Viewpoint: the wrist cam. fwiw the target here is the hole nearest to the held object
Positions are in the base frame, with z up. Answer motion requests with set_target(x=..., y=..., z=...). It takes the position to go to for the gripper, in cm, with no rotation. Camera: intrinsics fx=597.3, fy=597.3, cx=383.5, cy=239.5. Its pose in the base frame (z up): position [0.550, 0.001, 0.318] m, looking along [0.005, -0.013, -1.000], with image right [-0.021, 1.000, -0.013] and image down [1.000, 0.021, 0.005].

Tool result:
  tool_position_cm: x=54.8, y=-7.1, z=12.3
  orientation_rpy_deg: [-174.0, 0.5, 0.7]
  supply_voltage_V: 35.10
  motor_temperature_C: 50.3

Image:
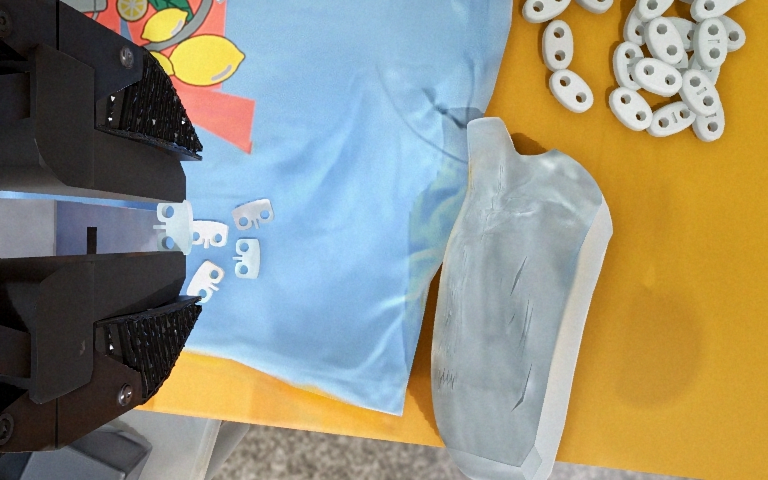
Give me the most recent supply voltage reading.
35.10 V
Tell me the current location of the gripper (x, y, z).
x=54.8, y=-7.1, z=12.3
